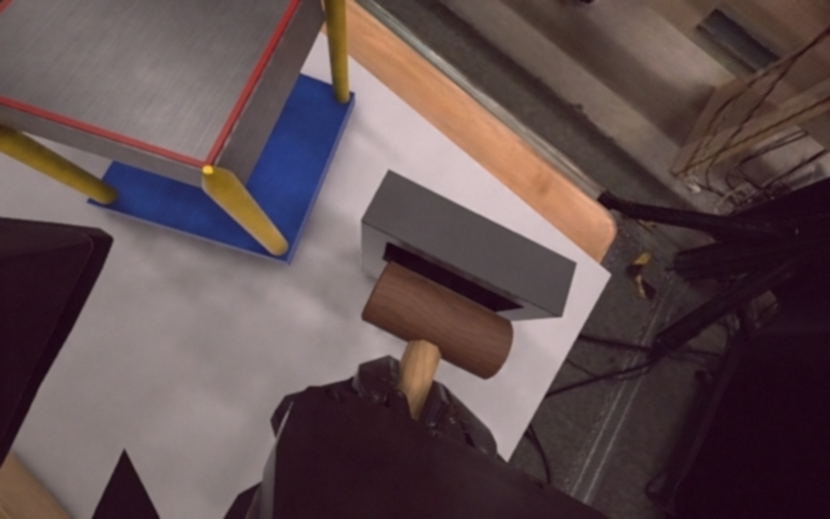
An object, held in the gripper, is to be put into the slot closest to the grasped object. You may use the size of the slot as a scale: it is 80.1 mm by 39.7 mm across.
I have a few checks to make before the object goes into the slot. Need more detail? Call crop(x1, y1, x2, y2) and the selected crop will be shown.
crop(290, 130, 570, 410)
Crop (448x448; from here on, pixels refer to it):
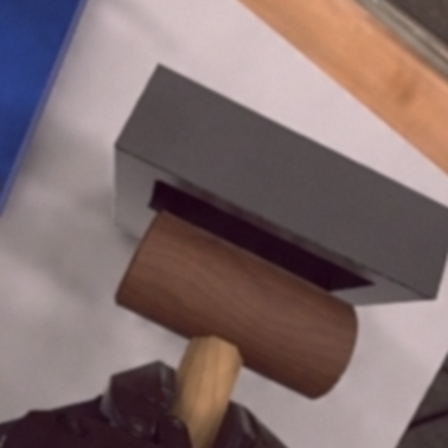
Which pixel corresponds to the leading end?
(252, 259)
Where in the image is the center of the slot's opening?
(251, 242)
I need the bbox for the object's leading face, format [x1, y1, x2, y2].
[156, 205, 354, 309]
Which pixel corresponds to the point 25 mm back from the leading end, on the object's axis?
(227, 321)
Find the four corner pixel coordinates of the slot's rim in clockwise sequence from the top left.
(155, 177), (378, 284), (326, 292), (146, 207)
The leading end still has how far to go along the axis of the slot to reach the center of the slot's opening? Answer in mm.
4.7 mm
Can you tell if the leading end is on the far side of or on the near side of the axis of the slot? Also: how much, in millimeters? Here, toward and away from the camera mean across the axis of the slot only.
Hard to tell from this view: probably between 3.0 mm to the near side and 7.0 mm to the far side. A closer look or another angle would help.
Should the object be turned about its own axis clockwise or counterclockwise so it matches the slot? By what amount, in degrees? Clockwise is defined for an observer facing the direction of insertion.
2° clockwise
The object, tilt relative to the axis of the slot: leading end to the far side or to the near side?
Far side
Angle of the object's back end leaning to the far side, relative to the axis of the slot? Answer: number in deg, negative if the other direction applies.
-10
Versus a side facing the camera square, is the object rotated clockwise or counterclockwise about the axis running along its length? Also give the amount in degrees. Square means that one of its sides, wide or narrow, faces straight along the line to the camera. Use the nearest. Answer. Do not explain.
10° clockwise
